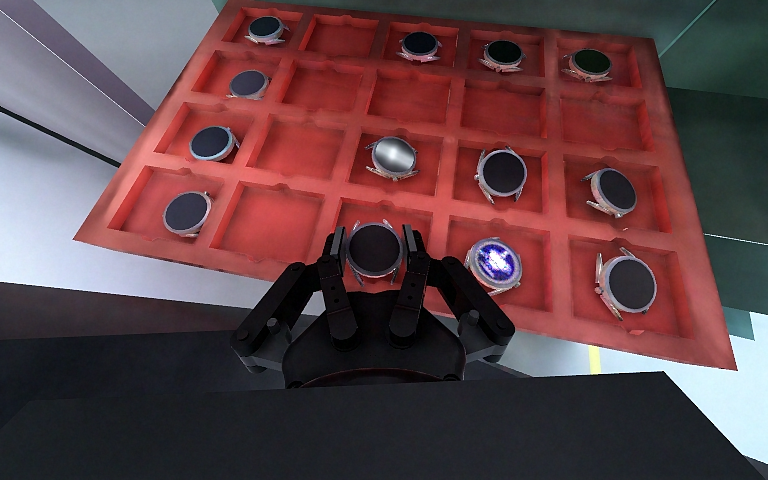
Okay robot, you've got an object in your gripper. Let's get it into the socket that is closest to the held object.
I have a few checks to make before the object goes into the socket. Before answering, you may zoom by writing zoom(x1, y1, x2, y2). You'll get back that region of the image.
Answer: zoom(230, 150, 480, 400)
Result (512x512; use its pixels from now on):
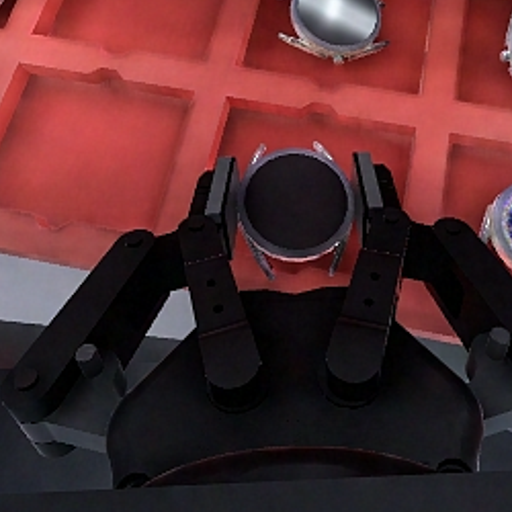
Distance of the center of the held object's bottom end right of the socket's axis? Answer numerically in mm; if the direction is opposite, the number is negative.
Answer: -6
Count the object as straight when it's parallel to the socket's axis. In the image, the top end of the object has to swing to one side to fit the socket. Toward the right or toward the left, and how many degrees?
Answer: Toward the left, 7°
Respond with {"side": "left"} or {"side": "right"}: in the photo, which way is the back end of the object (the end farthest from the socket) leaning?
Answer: {"side": "right"}
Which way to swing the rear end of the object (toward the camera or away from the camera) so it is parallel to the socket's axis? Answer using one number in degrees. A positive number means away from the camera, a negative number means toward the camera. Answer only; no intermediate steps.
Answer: -3
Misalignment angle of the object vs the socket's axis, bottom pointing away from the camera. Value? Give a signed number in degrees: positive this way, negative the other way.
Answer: -3
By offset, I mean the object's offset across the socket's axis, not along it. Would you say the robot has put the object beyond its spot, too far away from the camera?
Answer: No
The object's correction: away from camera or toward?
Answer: Away from the camera.
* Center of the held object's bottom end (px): (294, 209)
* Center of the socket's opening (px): (304, 183)
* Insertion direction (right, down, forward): [0.02, 0.33, 0.94]
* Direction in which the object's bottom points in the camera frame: [-0.10, 0.39, 0.91]
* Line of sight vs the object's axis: 21°
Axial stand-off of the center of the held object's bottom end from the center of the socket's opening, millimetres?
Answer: Hard to tell from this far: probably 12 to 35 mm. A closer look would help.
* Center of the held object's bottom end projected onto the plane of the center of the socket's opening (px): (297, 218)
